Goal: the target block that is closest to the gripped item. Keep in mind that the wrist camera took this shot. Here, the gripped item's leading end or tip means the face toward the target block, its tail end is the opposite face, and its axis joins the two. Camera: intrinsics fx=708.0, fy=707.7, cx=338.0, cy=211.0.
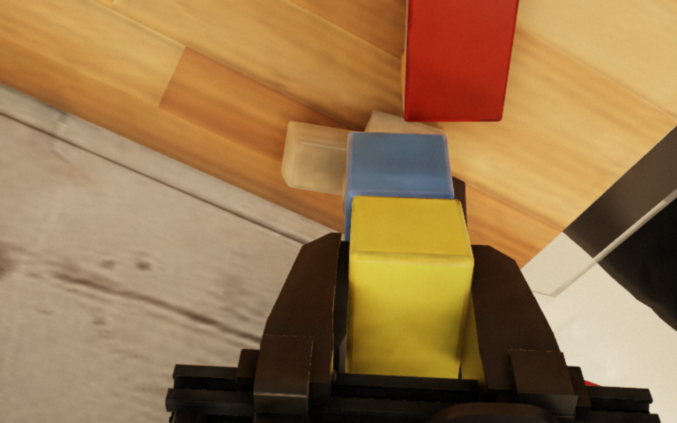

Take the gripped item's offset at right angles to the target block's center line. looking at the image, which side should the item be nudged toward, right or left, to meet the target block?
left
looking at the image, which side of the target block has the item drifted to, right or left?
right
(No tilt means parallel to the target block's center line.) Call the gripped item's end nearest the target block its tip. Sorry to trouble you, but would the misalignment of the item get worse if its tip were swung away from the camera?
Yes
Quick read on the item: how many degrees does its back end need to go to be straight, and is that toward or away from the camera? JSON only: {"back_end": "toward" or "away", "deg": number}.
{"back_end": "away", "deg": 10.5}
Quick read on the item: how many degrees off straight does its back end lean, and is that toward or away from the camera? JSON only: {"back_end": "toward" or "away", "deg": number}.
{"back_end": "toward", "deg": 10.5}
